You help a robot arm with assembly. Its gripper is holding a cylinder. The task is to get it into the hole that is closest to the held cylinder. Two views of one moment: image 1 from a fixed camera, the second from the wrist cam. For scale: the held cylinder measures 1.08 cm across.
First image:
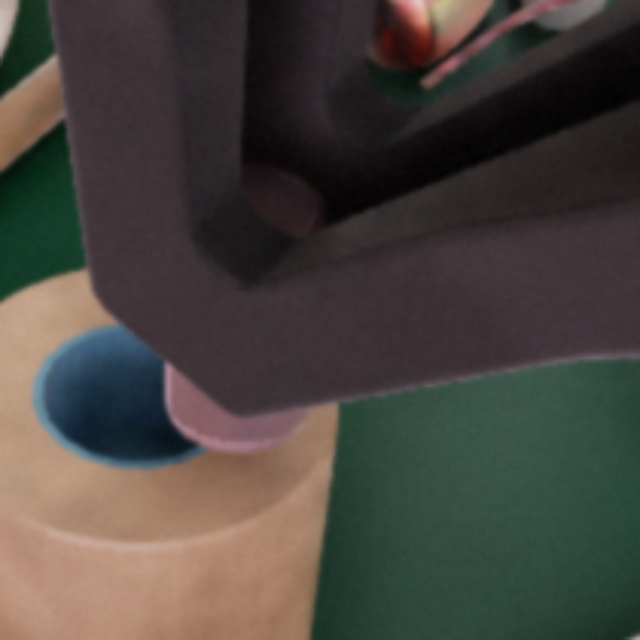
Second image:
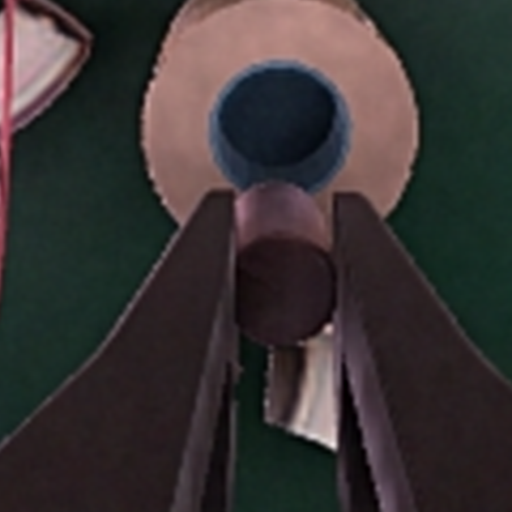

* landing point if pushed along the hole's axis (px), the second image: (273, 214)
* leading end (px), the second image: (275, 227)
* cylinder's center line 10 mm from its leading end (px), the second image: (278, 259)
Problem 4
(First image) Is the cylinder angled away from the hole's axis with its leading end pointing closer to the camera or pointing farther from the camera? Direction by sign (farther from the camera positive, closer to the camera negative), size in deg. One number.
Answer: -1
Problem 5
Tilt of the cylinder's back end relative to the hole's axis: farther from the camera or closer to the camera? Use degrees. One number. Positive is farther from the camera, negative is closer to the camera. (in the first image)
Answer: 1
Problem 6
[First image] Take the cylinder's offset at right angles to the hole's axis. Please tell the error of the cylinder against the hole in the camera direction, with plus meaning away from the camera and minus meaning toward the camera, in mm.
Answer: -5.6 mm
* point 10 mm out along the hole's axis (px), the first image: (138, 297)
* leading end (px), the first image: (237, 408)
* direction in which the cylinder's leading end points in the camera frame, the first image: [0.04, 0.74, 0.67]
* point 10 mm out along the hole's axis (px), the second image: (284, 156)
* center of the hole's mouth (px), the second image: (280, 131)
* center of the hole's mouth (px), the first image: (136, 392)
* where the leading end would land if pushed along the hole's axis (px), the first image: (234, 449)
